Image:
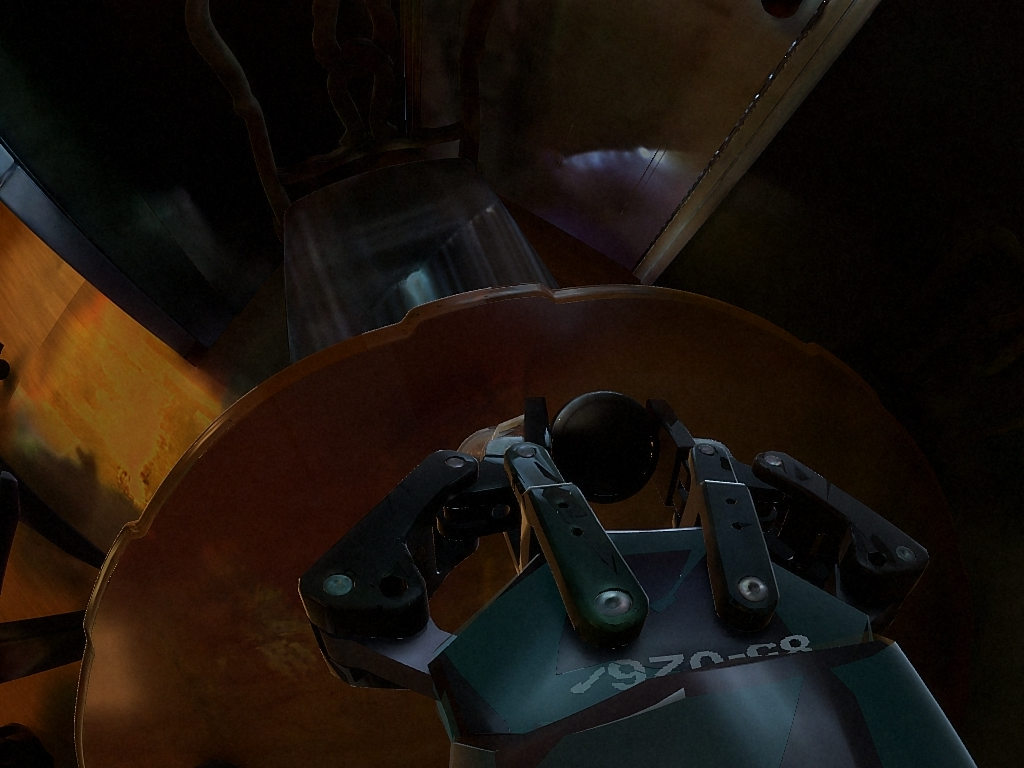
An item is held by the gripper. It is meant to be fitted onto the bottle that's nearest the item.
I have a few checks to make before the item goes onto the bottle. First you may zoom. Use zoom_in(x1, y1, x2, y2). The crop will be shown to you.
zoom_in(410, 310, 710, 610)
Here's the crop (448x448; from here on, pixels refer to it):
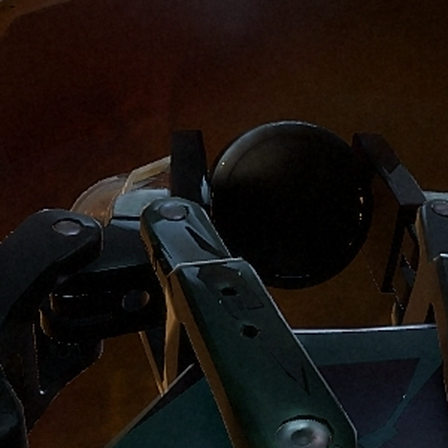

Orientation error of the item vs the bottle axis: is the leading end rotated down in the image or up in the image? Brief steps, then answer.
Leading end at [277, 199]
10 mm back along its center line: [286, 202]
If it were straight, that would be at [292, 191]
The difference has a component of 11.5 px down in the image
At about 4.54 px/mm, that's 11.5 / 4.54 = 2.5 mm
Its rear end leans asin(2.5 / 10) = 14° that way, so its leading end points up in the image
Answer: up

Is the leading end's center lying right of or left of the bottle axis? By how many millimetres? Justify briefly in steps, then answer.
Leading end at [277, 199], bottle at [172, 210]
Gap along the axis ≈ 28.4 mm
Pushed straight on, it lands at [244, 217]
Its miss has a component of 71.3 px right
Scale that way ≈ 3.67 px/mm
Offset = 71.3 / 3.67 = 19.4 mm
Answer: 19.4 mm right

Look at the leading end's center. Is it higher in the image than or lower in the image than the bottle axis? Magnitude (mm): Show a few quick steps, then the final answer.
Leading end at [277, 199], bottle at [172, 210]
Gap along the axis ≈ 28.4 mm
Pushed straight on, it lands at [244, 217]
Its miss has a component of 5.6 px down in the image
Scale that way ≈ 3.72 px/mm
Offset = 5.6 / 3.72 = 1.5 mm
Answer: 1.5 mm lower
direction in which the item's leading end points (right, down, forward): [-0.02, 0.04, 1.00]
